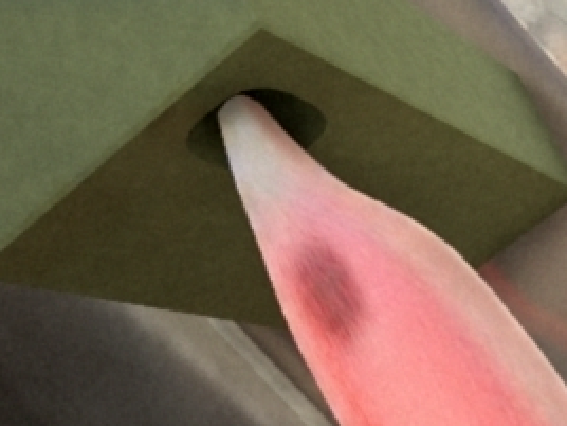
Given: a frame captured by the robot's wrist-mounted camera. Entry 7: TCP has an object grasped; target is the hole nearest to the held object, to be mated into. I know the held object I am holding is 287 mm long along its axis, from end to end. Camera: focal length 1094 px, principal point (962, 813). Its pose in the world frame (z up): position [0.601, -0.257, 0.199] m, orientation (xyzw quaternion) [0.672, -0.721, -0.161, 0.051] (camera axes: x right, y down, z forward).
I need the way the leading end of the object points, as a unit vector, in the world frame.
[0.86, 0.49, -0.12]

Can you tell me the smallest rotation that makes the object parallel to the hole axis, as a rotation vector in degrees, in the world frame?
[3, -6, -6]

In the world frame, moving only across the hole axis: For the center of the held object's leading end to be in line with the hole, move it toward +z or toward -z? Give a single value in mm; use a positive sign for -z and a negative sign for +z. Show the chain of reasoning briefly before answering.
Move to the right ≈ 0.6 mm, along [0.35, -0.81, -0.48]
Move further from the camera ≈ 6.5 mm, along [-0.19, 0.44, -0.88]
z: 0.6 × -0.48 + 6.5 × -0.88 = -6.0 mm
Answer: 6.0

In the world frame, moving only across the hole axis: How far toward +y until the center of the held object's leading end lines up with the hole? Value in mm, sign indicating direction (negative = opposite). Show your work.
Move to the right ≈ 0.6 mm, along [0.35, -0.81, -0.48]
Move further from the camera ≈ 6.5 mm, along [-0.19, 0.44, -0.88]
y: 0.6 × -0.81 + 6.5 × 0.44 = 2.4 mm
Answer: 2.4

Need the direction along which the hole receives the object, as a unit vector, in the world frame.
[0.92, 0.40, 0.00]

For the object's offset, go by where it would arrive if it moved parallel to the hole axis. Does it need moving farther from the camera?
Yes.

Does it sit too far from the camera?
No.

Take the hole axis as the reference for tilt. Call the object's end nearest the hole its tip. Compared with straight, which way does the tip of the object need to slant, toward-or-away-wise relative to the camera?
Toward the camera

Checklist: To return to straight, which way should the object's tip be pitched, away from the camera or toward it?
The tip should be pitched 9° toward the camera.
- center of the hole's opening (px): (258, 132)
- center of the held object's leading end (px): (240, 113)
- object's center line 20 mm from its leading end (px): (348, 275)
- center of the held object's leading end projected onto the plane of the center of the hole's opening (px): (233, 102)
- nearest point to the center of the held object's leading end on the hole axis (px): (265, 143)
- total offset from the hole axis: 6.6 mm
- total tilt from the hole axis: 9°
